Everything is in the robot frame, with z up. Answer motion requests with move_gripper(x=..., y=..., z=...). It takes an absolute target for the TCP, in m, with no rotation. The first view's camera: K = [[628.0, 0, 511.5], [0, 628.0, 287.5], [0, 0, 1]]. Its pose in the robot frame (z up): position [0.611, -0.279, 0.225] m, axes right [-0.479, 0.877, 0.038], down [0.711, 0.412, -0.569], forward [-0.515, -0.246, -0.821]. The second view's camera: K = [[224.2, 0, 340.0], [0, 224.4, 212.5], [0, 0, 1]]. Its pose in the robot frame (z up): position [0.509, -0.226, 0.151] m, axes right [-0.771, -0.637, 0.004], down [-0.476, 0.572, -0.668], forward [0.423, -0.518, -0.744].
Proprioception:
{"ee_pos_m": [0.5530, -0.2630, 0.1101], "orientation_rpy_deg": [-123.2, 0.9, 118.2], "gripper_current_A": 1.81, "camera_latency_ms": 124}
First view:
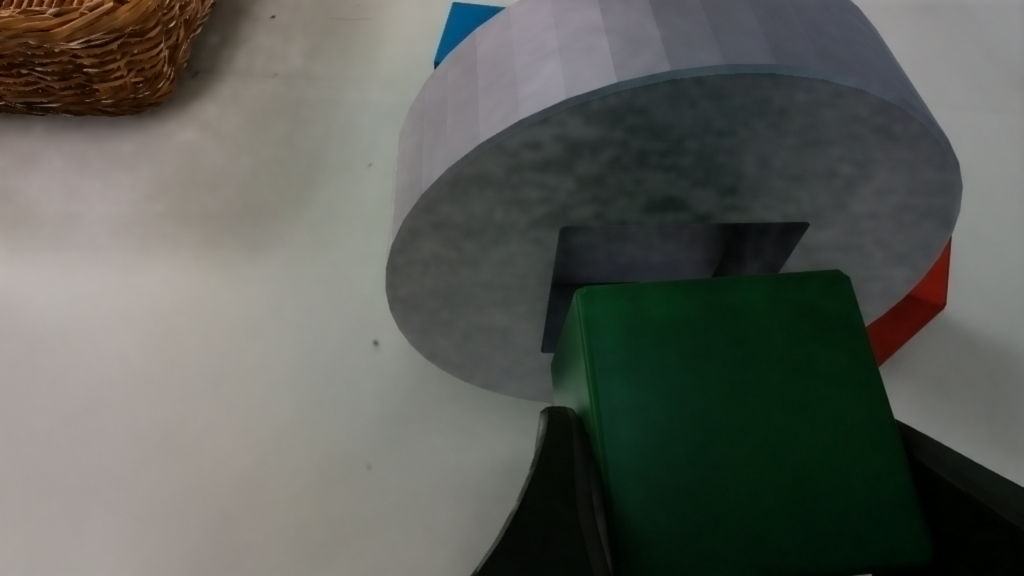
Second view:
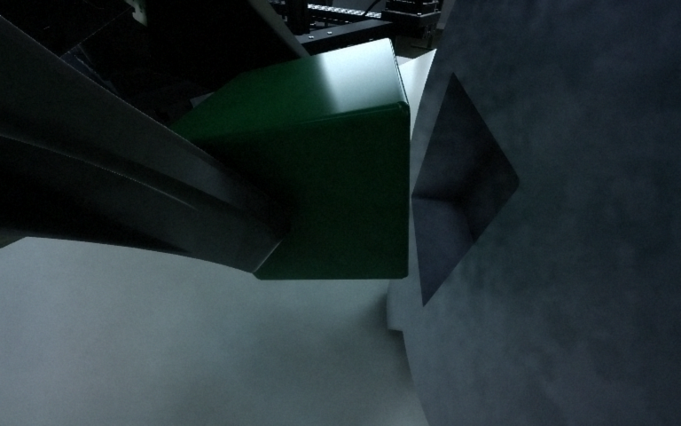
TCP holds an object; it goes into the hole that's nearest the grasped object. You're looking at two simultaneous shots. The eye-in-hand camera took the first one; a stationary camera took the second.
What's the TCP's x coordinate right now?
0.5530

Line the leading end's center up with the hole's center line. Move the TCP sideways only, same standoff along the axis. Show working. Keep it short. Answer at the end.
Now at [0.5530, -0.2630, 0.1101]
Move by [-0.0006, 0.0010, -0.0103]
x: 0.5530 - 0.0006 = 0.5524
y: -0.2630 + 0.0010 = -0.2620
z: 0.1101 - 0.0103 = 0.0998
=> move_gripper(x=0.5524, y=-0.2620, z=0.0998)
